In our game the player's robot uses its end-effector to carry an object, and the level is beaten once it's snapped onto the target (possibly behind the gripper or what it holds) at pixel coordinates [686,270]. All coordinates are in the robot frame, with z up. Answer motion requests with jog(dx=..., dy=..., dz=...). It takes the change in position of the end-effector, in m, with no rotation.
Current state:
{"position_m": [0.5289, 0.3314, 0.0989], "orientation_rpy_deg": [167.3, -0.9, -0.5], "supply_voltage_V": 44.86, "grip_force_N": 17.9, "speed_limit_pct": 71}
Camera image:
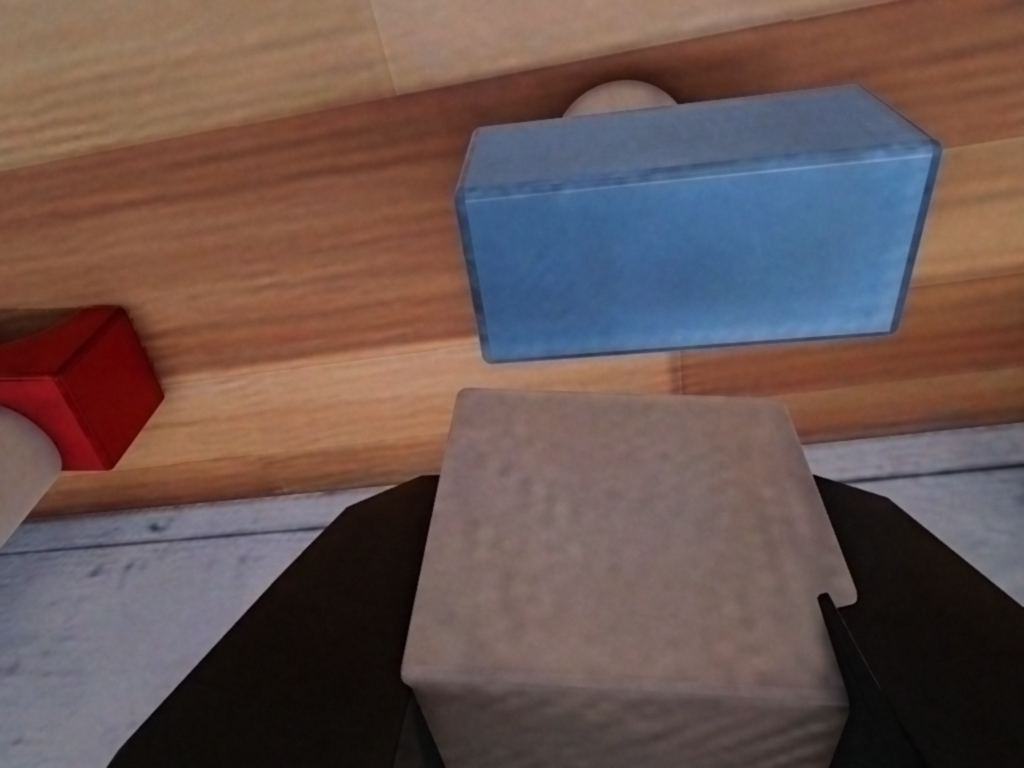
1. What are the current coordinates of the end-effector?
[0.5289, 0.3314, 0.0989]

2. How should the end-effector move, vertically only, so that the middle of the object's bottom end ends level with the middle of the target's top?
jog(dx=0.0000, dy=0.0000, dz=-0.0340)

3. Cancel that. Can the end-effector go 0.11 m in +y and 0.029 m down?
jog(dx=0.0000, dy=0.1100, dz=-0.0290)

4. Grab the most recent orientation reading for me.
[167.3, -0.9, -0.5]
